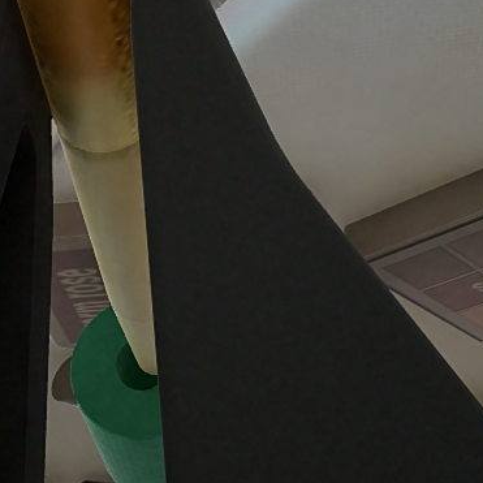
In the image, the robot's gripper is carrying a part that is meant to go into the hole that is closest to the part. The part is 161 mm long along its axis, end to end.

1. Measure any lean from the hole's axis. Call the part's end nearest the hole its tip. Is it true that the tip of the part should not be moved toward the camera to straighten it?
No
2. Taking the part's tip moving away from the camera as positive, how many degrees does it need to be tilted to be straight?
-5°
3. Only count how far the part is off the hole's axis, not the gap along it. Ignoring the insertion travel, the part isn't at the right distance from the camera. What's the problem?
It's too close to the camera.
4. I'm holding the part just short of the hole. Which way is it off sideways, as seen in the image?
Right.
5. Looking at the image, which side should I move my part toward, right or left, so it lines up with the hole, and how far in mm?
Left, 3.1 mm
